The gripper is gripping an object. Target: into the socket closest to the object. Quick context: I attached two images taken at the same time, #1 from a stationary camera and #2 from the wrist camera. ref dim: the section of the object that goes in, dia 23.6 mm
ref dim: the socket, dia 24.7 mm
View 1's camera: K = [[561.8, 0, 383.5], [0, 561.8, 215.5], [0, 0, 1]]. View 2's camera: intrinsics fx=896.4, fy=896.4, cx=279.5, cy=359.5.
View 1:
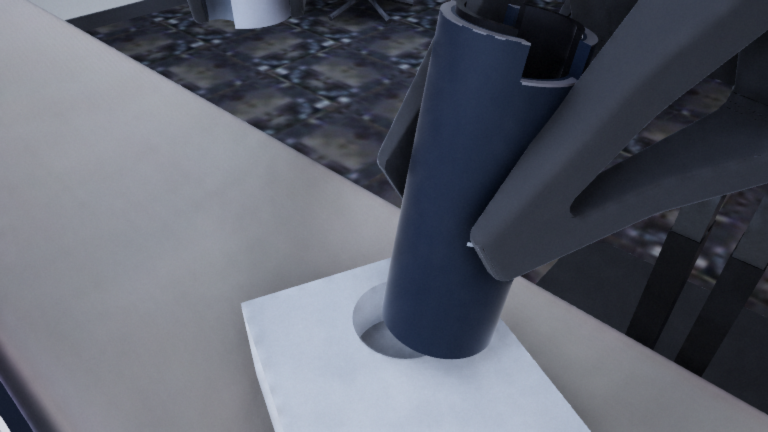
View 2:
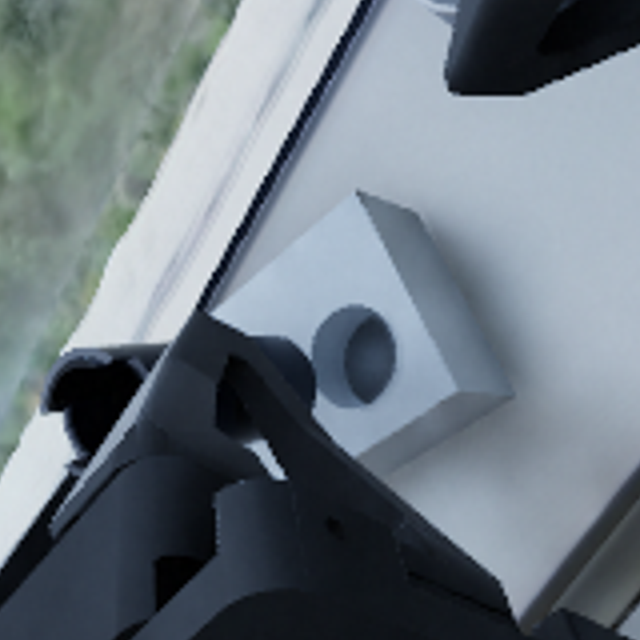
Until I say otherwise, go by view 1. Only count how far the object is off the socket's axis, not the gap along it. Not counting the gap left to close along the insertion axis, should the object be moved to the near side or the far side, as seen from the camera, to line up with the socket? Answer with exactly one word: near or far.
far

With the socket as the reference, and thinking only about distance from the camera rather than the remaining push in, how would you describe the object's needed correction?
Further from the camera

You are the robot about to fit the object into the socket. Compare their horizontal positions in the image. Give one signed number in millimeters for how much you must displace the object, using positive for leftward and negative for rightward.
+7.4 mm

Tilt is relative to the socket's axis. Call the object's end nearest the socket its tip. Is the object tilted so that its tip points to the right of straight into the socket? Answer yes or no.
no

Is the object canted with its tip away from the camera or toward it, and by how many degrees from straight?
Tip toward the camera, 6.4°

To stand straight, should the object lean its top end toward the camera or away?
toward
